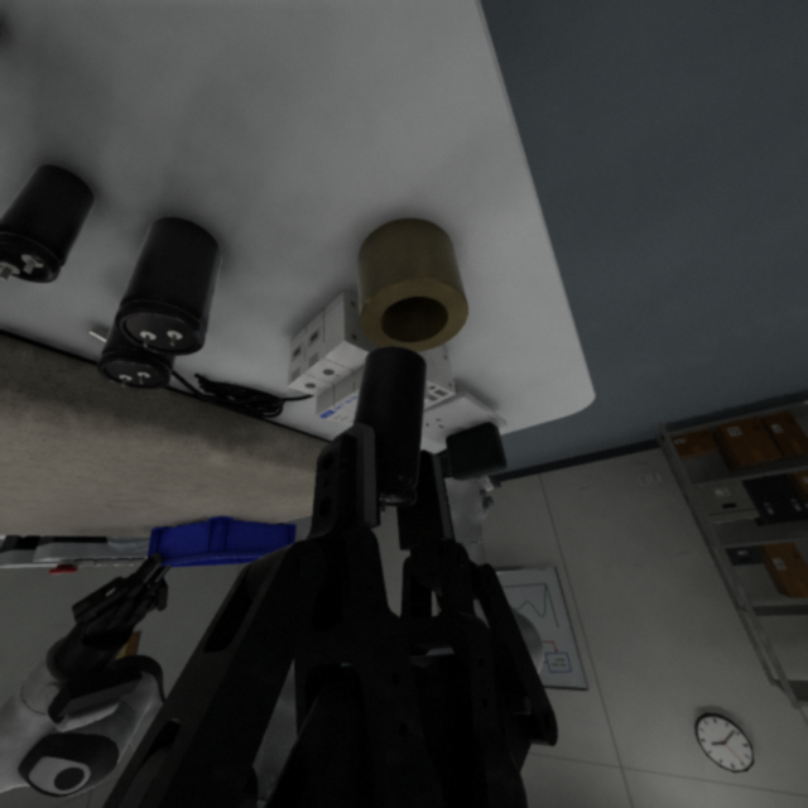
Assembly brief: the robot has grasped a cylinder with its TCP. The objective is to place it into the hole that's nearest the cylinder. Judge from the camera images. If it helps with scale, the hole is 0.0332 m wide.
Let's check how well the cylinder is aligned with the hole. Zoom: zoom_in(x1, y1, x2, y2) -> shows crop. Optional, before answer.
zoom_in(270, 210, 580, 520)
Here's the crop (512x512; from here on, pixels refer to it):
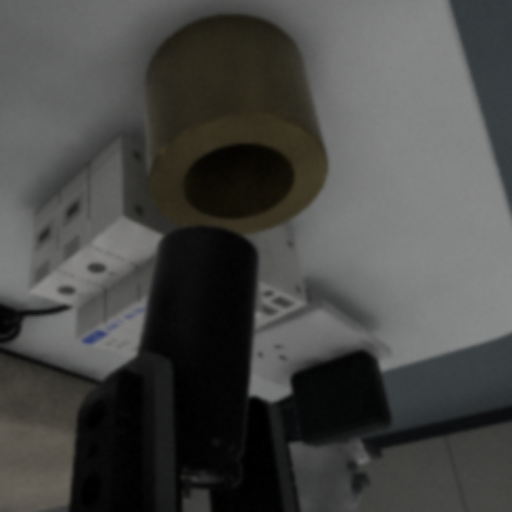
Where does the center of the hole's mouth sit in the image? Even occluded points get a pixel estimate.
[238, 184]
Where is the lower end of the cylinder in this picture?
[208, 253]
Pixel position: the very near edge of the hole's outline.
[235, 144]
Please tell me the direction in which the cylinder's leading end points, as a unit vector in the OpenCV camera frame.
[0.10, -0.90, 0.42]
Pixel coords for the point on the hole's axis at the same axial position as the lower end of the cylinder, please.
[246, 240]
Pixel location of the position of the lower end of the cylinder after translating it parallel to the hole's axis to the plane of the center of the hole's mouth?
[203, 198]
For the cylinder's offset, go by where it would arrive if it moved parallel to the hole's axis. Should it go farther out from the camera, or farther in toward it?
Farther in toward the camera, 4 mm.
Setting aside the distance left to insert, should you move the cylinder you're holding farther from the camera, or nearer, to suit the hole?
Nearer
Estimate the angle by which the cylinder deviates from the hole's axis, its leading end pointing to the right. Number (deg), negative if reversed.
11
